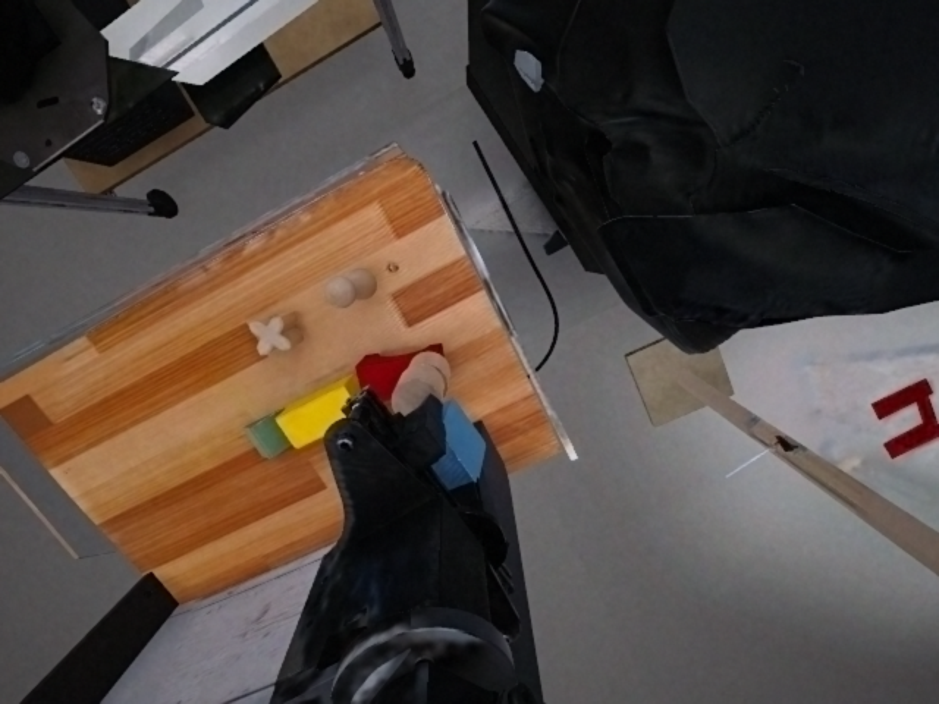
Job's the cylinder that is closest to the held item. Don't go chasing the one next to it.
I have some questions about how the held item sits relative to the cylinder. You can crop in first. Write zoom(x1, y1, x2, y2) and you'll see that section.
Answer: zoom(340, 290, 540, 490)
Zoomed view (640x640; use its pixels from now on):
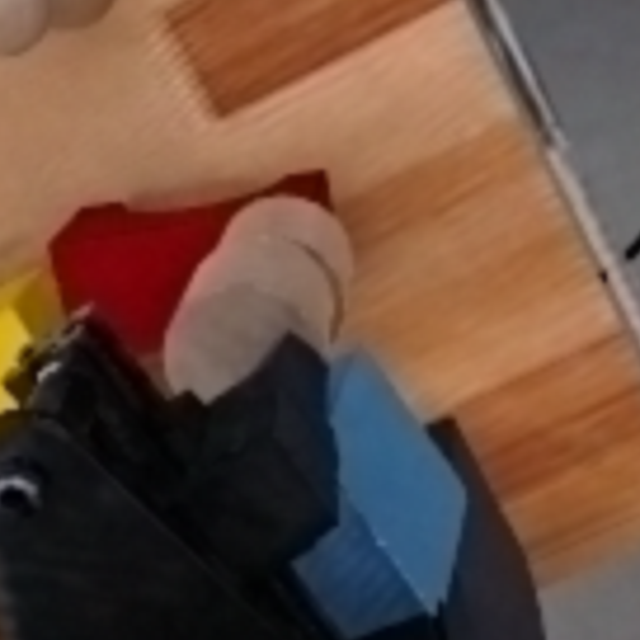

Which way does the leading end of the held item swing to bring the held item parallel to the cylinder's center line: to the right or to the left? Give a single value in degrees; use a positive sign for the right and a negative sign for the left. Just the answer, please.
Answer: -7

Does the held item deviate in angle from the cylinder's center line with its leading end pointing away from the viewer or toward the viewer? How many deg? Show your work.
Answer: If it were straight, the held item would be seen about 26° from end-on
It's seen about 37° from end-on
Its back end leans 37 - 26 = 11° away from the viewer, so its leading end points toward the viewer
Answer: 11 degrees toward

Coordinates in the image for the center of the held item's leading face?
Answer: [337, 452]

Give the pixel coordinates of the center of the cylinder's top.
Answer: [243, 360]

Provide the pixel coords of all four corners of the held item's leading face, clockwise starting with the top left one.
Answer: [207, 413], [362, 339], [468, 491], [314, 555]

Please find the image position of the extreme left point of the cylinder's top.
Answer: [163, 342]

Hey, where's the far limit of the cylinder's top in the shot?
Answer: [226, 432]

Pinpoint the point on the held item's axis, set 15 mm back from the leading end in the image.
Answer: [314, 513]

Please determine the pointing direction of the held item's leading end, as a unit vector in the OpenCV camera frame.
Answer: [0.16, -0.41, 0.90]

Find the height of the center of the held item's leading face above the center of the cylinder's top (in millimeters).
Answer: 33.0

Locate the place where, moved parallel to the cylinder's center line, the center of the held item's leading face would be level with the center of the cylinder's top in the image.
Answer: [348, 368]

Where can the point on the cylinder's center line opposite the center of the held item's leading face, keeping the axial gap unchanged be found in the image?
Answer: [214, 443]
